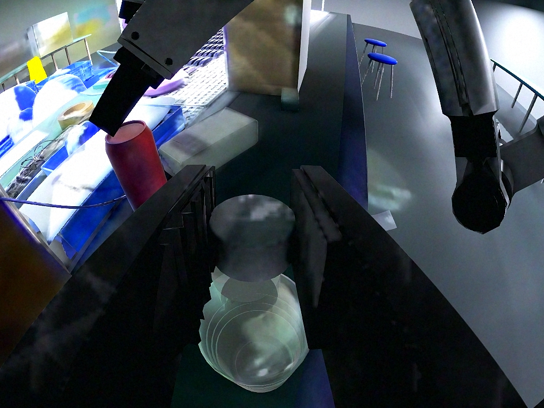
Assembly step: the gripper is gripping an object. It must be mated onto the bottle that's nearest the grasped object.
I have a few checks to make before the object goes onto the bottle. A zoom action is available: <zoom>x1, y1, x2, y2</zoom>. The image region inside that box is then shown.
<zoom>180, 170, 350, 340</zoom>
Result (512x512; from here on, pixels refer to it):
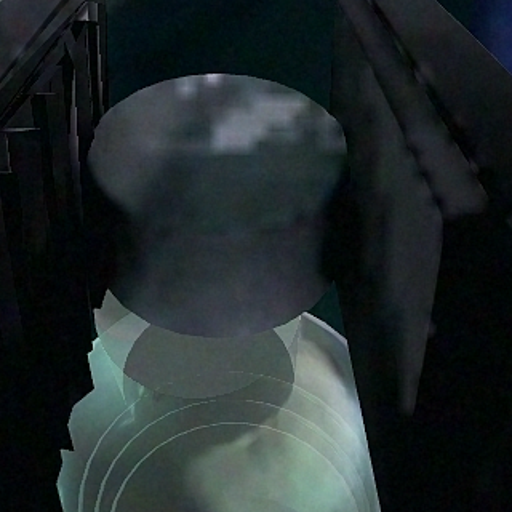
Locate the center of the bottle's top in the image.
(196, 302)
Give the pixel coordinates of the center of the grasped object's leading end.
(218, 249)
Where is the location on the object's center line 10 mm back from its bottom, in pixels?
(217, 174)
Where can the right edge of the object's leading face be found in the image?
(338, 240)
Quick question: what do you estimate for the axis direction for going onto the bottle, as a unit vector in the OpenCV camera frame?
[-0.02, 0.68, 0.73]
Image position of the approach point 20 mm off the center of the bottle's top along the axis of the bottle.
(181, 189)
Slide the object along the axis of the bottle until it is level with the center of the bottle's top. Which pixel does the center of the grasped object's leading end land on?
(220, 274)
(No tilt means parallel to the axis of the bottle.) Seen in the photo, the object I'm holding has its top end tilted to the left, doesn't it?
No
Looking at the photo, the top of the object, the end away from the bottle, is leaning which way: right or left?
right
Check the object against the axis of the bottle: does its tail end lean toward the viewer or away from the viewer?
away
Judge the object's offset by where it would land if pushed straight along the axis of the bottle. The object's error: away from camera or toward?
Away from the camera.
